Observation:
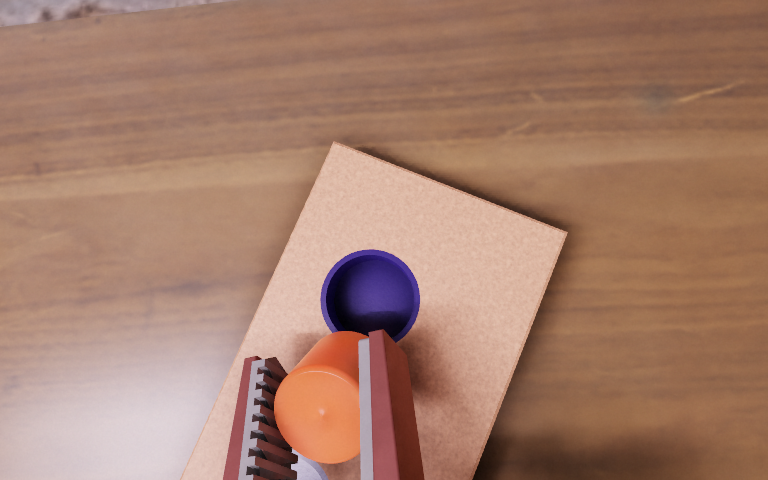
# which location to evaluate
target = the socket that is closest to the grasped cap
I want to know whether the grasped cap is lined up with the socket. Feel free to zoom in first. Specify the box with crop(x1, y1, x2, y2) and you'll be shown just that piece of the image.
crop(180, 120, 540, 480)
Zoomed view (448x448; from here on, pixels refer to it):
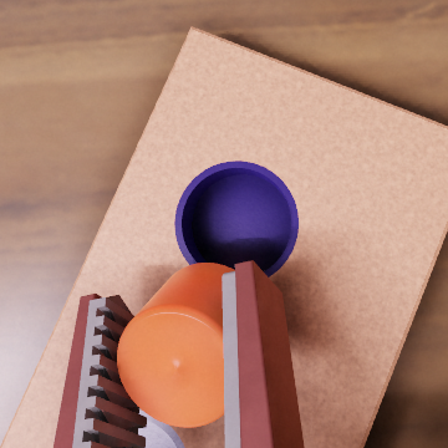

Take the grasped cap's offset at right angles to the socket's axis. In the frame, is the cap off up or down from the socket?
down

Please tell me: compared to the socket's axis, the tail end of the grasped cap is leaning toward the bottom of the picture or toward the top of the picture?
Down

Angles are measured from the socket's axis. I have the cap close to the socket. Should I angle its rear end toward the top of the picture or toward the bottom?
Top

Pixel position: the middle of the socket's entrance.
(236, 222)

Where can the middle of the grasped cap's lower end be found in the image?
(211, 316)

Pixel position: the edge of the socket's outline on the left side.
(181, 222)

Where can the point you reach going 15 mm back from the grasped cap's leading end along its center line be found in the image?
(191, 346)

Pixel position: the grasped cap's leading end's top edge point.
(206, 262)

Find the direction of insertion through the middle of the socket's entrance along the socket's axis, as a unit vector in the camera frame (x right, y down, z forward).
[0.08, 0.16, 0.98]

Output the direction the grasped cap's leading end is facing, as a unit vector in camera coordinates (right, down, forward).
[0.22, -0.17, 0.96]

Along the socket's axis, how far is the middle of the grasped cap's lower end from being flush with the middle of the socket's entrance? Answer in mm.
Hard to tell from nearly end-on: roughly 3 to 20 mm. A side view would help.

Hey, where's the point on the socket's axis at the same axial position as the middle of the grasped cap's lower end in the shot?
(234, 221)

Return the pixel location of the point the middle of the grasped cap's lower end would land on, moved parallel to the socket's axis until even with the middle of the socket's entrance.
(214, 314)

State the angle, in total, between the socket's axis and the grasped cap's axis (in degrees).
20.5
